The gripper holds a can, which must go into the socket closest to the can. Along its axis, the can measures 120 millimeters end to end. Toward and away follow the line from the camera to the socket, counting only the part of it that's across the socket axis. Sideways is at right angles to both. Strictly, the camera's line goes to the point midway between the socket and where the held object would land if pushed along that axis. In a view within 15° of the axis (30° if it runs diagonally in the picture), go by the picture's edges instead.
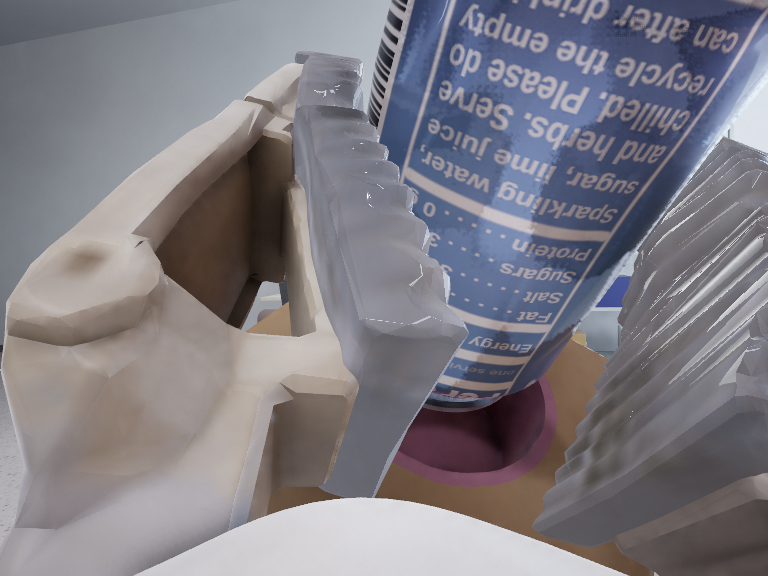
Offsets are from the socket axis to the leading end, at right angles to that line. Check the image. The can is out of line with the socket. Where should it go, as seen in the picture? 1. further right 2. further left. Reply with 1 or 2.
1
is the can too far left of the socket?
yes
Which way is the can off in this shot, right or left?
It's off to the left.
